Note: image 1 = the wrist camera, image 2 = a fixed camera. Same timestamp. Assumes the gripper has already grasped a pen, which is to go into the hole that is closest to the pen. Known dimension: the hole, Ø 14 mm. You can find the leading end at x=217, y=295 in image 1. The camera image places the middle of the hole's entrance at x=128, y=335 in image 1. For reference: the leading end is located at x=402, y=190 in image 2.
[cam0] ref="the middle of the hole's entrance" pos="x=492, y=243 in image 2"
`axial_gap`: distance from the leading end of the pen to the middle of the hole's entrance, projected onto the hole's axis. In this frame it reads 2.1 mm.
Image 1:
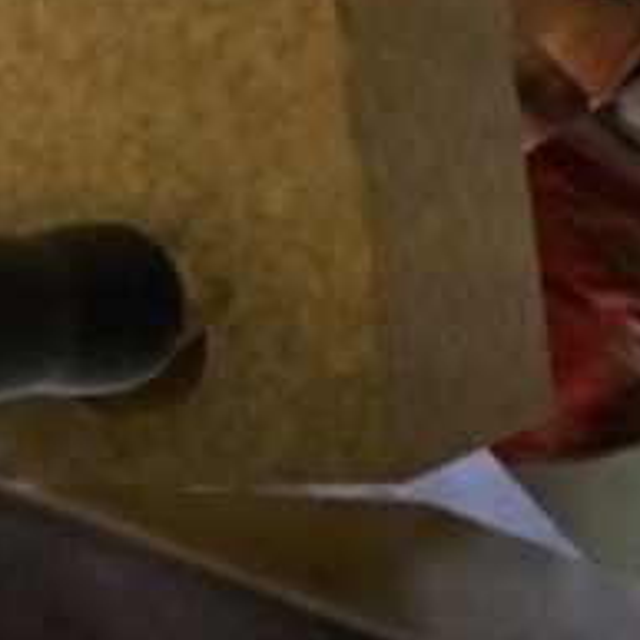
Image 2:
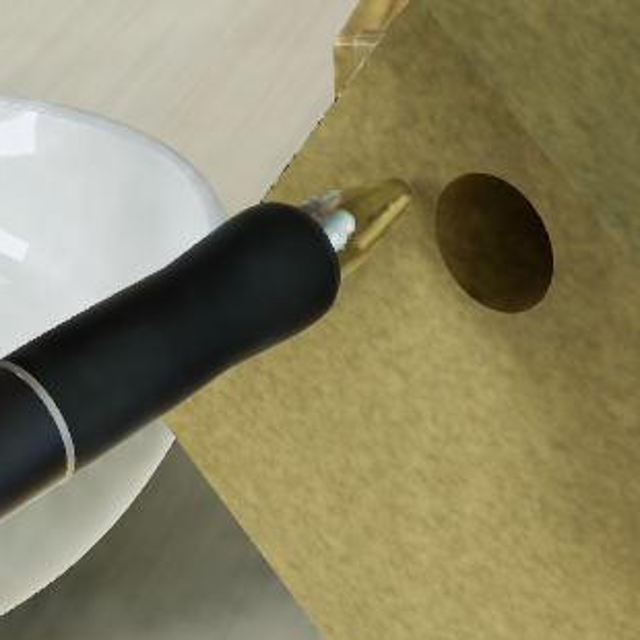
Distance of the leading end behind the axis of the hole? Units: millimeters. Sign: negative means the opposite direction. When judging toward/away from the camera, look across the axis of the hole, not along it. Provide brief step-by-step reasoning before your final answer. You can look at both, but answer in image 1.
Image 1: leading end at x=217, y=295, hole at x=128, y=335
Image 2: leading end at x=402, y=190, hole at x=492, y=243
Let g be the gap along the axis, d the offset away from image 1's camera, and s the offset downward in image 1
s ≈ -1.5 mm
In image 1 it looks -7.5 mm out along the axis: 0.5 g + 0.87 d + 0.01 s = -7.5
In image 2 it looks 4.7 mm out along the axis: 0.72 g - 0.24 d - 0.65 s = 4.7
Solving: g = 1.9 mm, d = -9.7 mm
Answer: -9.7
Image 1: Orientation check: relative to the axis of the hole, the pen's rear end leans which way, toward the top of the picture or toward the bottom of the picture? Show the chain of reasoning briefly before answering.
Leading end at x=217, y=295
20 mm back along its center line: x=80, y=307
If it were straight, that would be at x=89, y=324
The difference has a component of 18.3 px toward the top of the picture
At about 14.44 px/mm, that's 18.3 / 14.44 = 1.3 mm
Its rear end leans asin(1.3 / 20) = 4° that way, so its leading end points toward the bottom of the picture
Answer: up
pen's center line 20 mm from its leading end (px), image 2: x=253, y=282
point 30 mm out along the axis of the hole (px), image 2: x=267, y=375
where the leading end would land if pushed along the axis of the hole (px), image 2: x=416, y=182
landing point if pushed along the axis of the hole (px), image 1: x=229, y=292
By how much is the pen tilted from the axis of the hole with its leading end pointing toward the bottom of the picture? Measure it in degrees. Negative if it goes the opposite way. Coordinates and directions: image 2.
-3
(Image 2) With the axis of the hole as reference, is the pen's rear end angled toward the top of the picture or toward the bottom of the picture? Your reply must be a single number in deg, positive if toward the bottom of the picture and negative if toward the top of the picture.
+3
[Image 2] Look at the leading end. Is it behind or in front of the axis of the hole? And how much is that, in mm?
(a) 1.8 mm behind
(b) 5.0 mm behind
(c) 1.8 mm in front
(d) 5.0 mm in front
b
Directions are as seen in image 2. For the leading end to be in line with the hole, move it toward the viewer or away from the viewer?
toward
